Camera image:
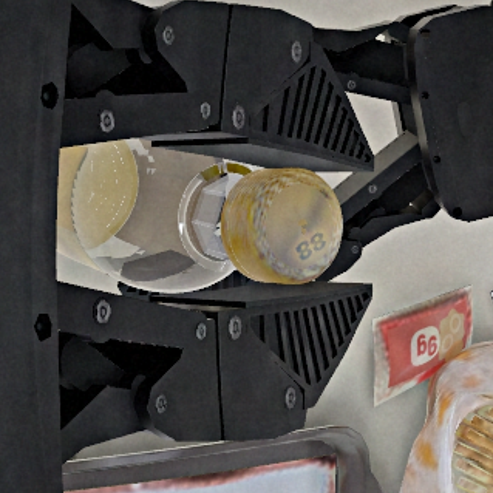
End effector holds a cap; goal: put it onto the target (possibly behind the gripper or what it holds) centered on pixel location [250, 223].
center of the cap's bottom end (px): (266, 225)
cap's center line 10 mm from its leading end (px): (286, 225)
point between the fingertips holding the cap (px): (327, 226)
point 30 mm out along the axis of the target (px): (308, 234)
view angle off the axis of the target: 30.1°
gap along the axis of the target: 5.4 mm
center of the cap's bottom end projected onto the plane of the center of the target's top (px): (257, 223)
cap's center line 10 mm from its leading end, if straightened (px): (285, 229)
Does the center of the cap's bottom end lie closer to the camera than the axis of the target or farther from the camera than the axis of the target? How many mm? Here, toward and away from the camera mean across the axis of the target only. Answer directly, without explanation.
2.3 mm farther
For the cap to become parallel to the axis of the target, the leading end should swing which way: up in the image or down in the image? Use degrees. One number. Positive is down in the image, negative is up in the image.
-5.0
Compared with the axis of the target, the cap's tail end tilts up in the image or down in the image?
up
